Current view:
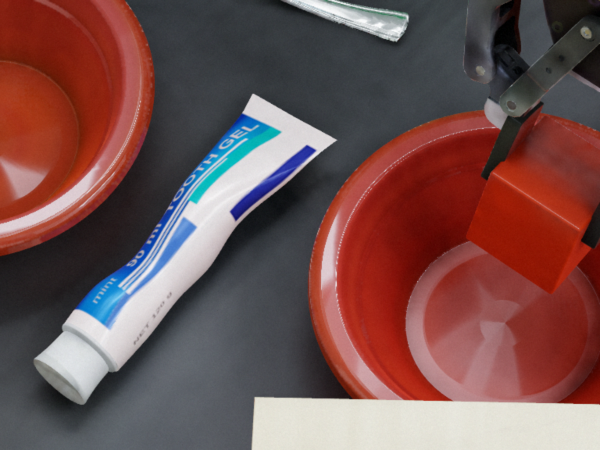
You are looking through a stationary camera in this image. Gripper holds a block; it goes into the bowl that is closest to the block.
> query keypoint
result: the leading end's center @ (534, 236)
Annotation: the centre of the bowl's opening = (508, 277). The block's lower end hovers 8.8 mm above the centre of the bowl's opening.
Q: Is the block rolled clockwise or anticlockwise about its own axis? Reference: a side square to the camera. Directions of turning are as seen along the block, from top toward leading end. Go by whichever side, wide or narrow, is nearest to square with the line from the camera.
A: clockwise
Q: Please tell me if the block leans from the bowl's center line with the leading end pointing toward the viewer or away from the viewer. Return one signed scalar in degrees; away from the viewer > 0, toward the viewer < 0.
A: -13
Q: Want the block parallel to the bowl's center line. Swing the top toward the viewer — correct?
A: yes
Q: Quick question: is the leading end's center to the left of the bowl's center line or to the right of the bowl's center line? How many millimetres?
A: right, 9.7 mm
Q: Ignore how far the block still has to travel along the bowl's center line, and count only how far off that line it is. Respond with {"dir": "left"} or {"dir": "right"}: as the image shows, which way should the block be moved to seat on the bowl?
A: {"dir": "left"}
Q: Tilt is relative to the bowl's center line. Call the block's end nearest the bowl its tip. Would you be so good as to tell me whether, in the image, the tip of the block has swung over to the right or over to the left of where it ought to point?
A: It has swung 11° over to the left.
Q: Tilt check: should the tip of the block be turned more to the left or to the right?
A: right
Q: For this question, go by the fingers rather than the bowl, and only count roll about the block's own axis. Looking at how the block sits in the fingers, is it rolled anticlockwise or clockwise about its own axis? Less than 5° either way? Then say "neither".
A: neither
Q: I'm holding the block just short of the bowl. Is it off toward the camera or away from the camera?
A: It's off away from the camera.
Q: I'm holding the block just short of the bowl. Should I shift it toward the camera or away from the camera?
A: I should shift it toward the camera.
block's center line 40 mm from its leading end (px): (558, 179)
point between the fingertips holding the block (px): (544, 204)
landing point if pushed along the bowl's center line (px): (533, 245)
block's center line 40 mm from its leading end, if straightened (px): (539, 194)
